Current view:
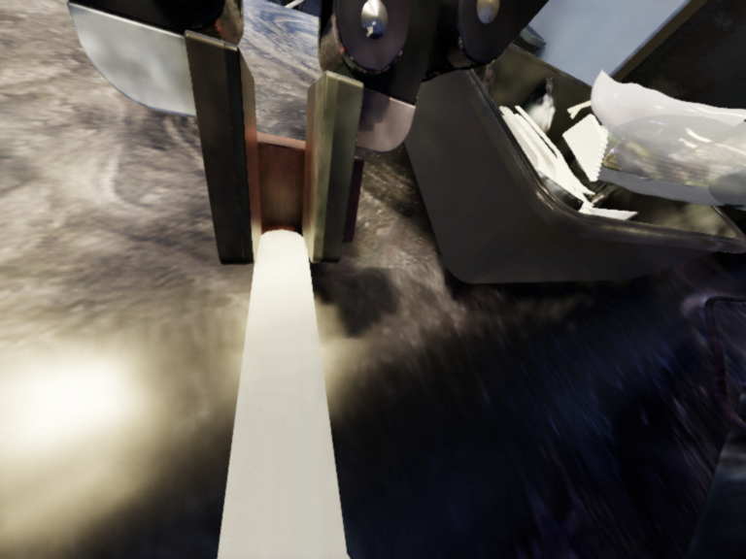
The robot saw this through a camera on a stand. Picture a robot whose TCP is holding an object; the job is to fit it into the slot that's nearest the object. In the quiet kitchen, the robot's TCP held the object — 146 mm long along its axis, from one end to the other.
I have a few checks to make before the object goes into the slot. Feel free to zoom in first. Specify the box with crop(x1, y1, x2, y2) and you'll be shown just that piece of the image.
crop(210, 210, 340, 340)
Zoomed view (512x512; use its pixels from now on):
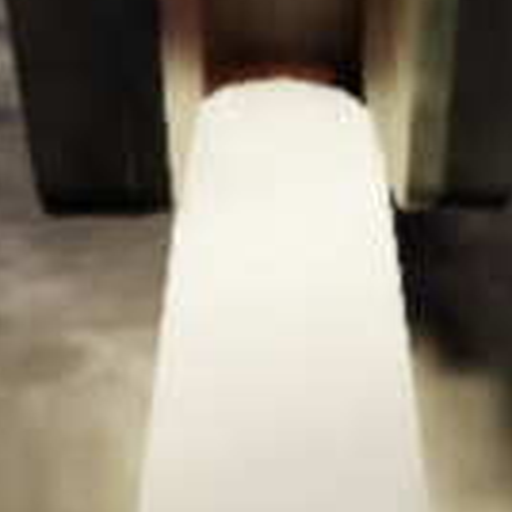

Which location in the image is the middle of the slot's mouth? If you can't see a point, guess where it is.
(255, 71)

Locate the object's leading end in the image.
(283, 87)

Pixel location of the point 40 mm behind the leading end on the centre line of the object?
(308, 426)

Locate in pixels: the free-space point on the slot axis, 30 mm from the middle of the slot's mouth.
(258, 265)

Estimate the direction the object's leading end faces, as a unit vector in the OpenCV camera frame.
[-0.34, -0.53, 0.78]

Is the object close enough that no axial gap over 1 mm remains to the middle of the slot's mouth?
No

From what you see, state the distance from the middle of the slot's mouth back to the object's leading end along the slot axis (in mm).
4.9 mm

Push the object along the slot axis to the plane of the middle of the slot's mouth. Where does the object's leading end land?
(281, 65)

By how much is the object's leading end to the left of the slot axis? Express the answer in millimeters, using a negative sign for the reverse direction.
-2.0

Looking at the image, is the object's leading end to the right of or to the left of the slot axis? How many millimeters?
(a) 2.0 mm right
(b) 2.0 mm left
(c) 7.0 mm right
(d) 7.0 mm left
a

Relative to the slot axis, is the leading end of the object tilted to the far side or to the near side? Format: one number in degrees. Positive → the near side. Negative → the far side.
-0.5
